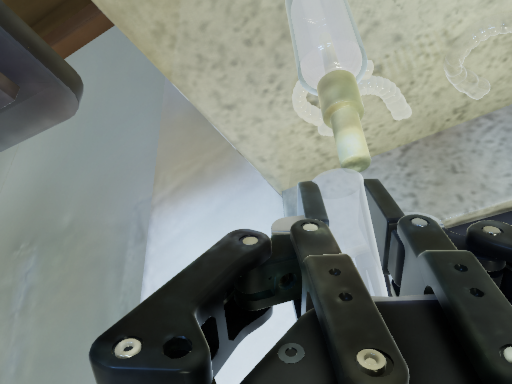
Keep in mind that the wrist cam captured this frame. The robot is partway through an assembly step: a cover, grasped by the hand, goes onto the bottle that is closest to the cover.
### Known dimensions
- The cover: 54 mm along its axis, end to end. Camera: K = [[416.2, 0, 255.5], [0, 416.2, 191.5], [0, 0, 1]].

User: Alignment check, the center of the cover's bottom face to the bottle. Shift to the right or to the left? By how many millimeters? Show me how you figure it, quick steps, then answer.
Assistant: Leading end at (336, 184), bottle at (356, 165)
Gap along the axis ≈ 4.4 mm
Pushed straight on, it lands at (334, 175)
Its miss has a component of 23.3 px to the left
Scale that way ≈ 2.54 px/mm
Offset = 23.3 / 2.54 = 9.2 mm
Final answer: Right, 9.2 mm

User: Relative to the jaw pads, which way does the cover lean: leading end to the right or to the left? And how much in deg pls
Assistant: Left, 1°

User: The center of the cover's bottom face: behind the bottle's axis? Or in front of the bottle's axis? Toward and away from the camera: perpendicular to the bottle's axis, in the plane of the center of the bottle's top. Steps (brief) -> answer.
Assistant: Leading end at (336, 184), bottle at (356, 165)
Gap along the axis ≈ 4.4 mm
Pushed straight on, it lands at (334, 175)
Its miss has a component of 5.3 px away from the viewer
Scale that way ≈ 1.51 px/mm
Offset = 5.3 / 1.51 = 3.5 mm
Final answer: Behind

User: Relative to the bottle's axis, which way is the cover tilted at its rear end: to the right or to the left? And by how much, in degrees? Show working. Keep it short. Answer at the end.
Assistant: Leading end at (336, 184)
30 mm back along its center line: (348, 251)
If it were straight, that would be at (350, 250)
The difference has a component of 1.7 px to the left
At about 2.82 px/mm, that's 1.7 / 2.82 = 0.6 mm
Its rear end leans asin(0.6 / 30) = 1° that way, so its leading end points to the right
Final answer: Left, 1°

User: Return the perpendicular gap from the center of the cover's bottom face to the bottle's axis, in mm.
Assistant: 9.8 mm
